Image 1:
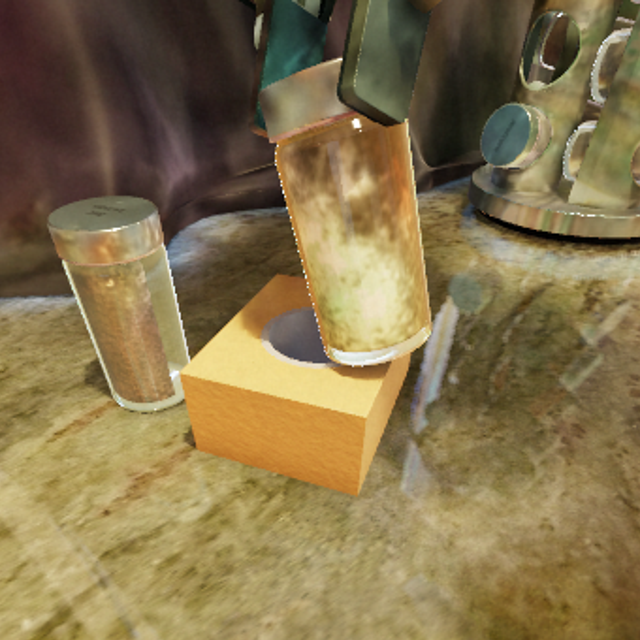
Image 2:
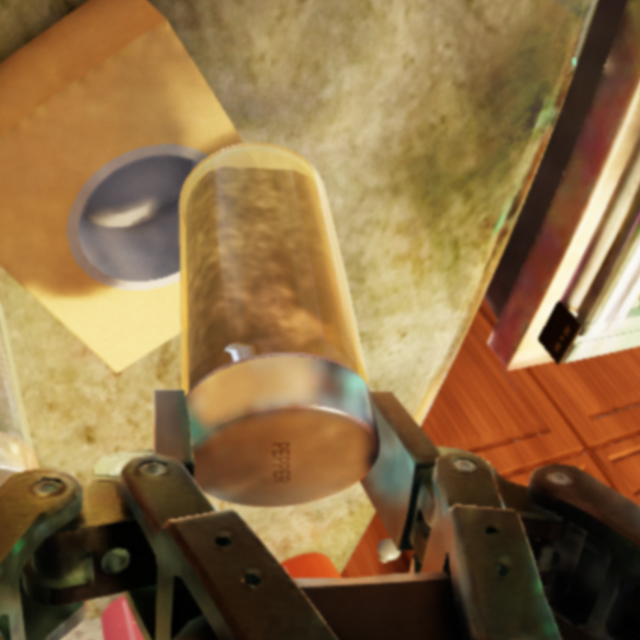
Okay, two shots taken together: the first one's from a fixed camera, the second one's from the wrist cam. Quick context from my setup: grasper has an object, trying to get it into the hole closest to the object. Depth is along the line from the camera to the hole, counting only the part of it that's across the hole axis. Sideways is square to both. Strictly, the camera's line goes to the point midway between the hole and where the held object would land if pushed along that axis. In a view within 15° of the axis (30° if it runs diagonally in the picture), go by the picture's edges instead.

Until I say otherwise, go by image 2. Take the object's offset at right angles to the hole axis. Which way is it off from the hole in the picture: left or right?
Right

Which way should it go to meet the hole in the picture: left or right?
Left

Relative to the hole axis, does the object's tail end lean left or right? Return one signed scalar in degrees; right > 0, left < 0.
-18

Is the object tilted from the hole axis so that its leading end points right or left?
Right
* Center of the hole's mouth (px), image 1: [319, 334]
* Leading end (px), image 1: [377, 343]
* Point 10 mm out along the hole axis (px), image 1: [319, 314]
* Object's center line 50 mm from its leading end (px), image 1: [353, 214]
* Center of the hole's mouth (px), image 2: [153, 221]
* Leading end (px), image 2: [252, 198]
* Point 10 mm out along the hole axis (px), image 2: [163, 240]
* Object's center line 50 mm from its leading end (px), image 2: [267, 321]
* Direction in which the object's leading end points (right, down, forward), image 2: [0.02, -0.80, 0.60]
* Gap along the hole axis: 6.4 mm
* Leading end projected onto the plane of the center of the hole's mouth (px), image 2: [244, 187]
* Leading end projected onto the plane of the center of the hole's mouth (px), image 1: [376, 356]

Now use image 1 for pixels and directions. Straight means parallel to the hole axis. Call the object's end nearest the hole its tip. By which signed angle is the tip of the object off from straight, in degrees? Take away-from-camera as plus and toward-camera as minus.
-9°
